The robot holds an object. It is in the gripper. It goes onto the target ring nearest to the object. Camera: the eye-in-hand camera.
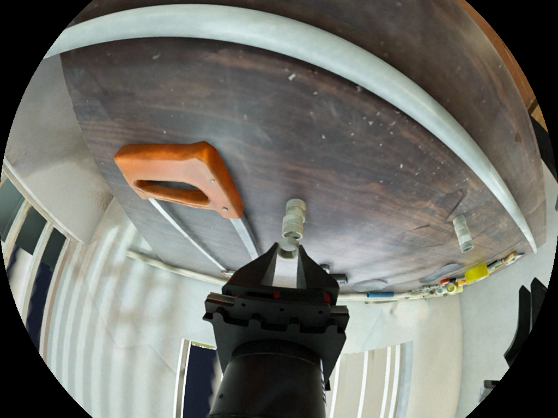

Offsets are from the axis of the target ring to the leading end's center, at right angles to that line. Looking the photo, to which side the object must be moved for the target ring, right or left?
Right
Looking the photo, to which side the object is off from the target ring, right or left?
Left
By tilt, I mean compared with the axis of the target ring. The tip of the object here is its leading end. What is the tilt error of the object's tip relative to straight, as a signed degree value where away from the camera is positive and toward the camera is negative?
+22°
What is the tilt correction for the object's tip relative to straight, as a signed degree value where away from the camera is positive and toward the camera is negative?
-22°
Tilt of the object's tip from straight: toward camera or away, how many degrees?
Away, 22°
